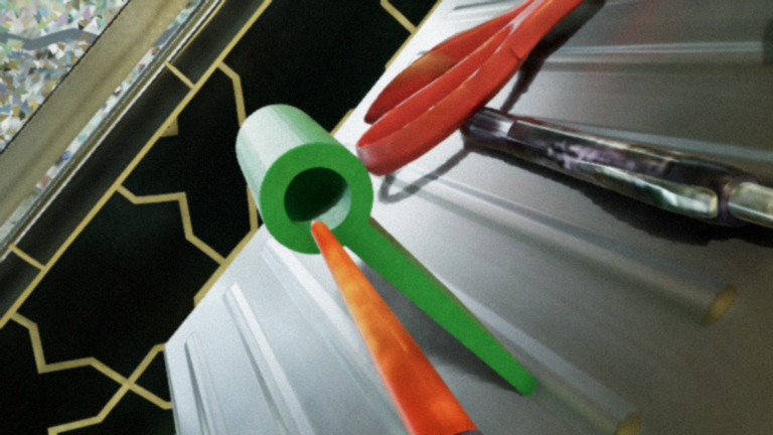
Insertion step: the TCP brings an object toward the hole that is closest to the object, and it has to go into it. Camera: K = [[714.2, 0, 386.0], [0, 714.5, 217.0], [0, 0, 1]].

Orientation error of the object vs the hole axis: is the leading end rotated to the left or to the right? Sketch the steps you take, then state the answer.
Leading end at (312, 218)
30 mm back along its center line: (388, 341)
If it were straight, that would be at (352, 282)
The difference has a component of 40.4 px to the right
At about 7.05 px/mm, that's 40.4 / 7.05 = 5.7 mm
Its rear end leans asin(5.7 / 30) = 11° that way, so its leading end points to the left
=> left

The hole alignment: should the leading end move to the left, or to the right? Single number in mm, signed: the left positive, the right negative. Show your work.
Leading end at (312, 218), hole at (318, 200)
Gap along the axis ≈ 1.4 mm
Pushed straight in, it lands at (310, 216)
Its miss has a component of 7.9 px to the left
Scale that way ≈ 5.72 px/mm
Offset = 7.9 / 5.72 = 1.4 mm
=> -1.4

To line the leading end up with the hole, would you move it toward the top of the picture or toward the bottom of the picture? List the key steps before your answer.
Leading end at (312, 218), hole at (318, 200)
Gap along the axis ≈ 1.4 mm
Pushed straight in, it lands at (310, 216)
Its miss has a component of 15.3 px toward the bottom of the picture
Scale that way ≈ 5.55 px/mm
Offset = 15.3 / 5.55 = 2.8 mm
=> up

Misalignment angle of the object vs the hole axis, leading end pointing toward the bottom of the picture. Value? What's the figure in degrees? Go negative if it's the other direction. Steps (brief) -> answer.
Leading end at (312, 218)
30 mm back along its center line: (388, 341)
If it were straight, that would be at (352, 282)
The difference has a component of 72.2 px toward the bottom of the picture
At about 6.64 px/mm, that's 72.2 / 6.64 = 10.9 mm
Its rear end leans asin(10.9 / 30) = 21° that way, so its leading end points toward the top of the picture
=> -21
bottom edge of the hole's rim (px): (319, 233)
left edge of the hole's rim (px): (283, 203)
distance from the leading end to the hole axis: 3.1 mm
